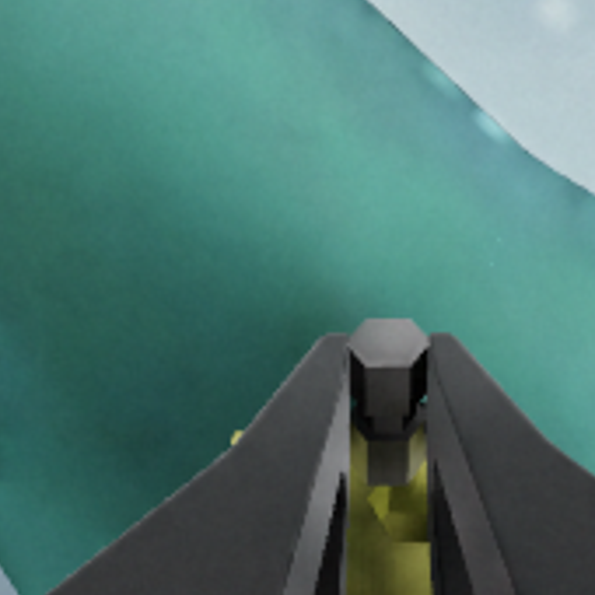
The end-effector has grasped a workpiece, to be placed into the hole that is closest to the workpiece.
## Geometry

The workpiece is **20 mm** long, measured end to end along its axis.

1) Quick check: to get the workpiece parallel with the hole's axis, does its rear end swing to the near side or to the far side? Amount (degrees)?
8° to the near side
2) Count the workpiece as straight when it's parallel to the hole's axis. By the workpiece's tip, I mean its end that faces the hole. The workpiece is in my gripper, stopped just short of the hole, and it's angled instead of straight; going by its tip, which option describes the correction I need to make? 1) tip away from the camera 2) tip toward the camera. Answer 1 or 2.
1
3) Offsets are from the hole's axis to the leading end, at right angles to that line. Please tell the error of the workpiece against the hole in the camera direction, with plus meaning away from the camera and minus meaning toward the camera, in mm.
+2.5 mm
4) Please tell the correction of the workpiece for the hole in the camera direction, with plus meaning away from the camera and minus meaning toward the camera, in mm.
-2.5 mm
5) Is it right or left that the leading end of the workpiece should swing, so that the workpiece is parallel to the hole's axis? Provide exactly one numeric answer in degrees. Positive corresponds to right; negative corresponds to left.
-5
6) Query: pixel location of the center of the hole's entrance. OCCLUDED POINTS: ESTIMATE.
(419, 500)
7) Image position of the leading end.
(387, 462)
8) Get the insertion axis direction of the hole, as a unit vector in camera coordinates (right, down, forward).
[-0.11, 0.78, 0.62]
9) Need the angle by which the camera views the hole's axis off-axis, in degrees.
34
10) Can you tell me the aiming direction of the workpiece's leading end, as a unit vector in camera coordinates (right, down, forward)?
[-0.04, 0.86, 0.51]
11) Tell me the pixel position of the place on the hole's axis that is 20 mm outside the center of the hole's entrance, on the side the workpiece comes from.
(436, 397)
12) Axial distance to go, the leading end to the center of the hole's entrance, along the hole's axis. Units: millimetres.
3.4 mm
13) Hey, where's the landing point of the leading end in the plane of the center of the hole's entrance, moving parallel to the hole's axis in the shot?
(385, 478)
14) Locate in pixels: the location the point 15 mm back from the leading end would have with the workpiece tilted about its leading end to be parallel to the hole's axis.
(396, 384)
